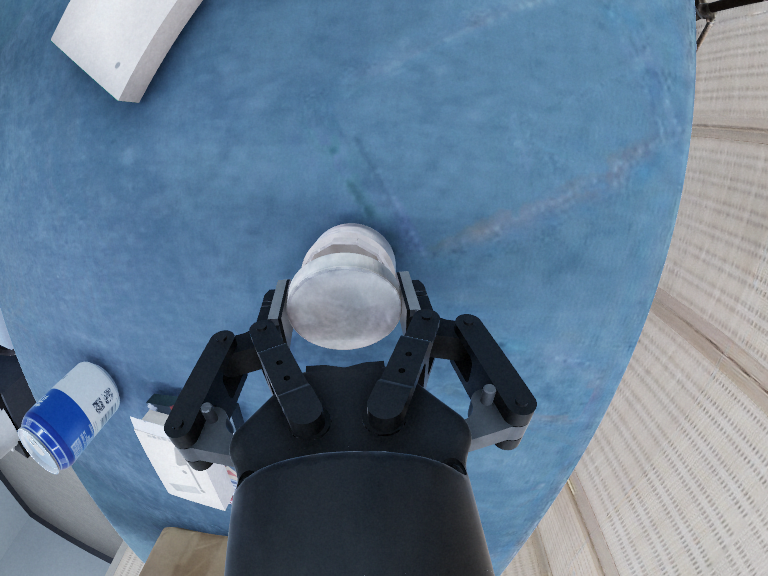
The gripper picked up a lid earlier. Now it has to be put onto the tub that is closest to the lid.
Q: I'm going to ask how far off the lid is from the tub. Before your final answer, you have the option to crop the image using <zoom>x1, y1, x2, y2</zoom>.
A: <zoom>290, 210, 470, 390</zoom>
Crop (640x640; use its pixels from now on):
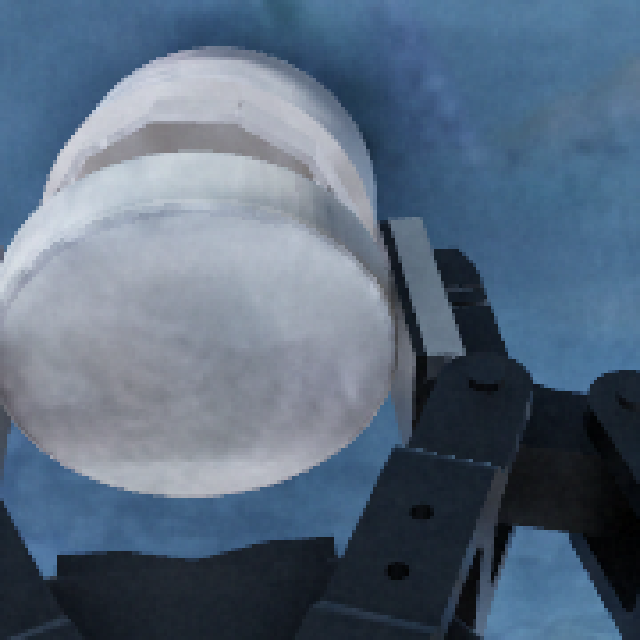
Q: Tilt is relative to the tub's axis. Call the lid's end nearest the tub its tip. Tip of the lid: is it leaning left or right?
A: Left.
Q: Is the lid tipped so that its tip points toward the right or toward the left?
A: Its tip points toward the left.
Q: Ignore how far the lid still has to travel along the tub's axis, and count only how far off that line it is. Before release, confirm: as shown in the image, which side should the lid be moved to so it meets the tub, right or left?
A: Left
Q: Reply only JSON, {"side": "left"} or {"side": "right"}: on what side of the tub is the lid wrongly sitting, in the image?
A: {"side": "right"}
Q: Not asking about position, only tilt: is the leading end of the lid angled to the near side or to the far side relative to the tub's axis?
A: near side
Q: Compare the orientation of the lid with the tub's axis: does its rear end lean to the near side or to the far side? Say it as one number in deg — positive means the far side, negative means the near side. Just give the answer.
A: 15
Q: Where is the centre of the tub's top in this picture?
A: (196, 267)
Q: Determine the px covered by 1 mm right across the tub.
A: 6.3
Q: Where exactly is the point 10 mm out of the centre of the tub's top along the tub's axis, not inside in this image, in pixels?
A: (187, 292)
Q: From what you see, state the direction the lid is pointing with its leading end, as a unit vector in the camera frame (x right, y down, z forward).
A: [-0.10, -0.66, 0.75]
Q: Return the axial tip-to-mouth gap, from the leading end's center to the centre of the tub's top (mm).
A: 15 mm
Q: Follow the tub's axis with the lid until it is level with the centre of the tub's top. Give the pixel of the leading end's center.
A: (205, 269)
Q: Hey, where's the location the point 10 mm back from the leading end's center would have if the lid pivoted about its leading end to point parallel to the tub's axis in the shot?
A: (182, 338)
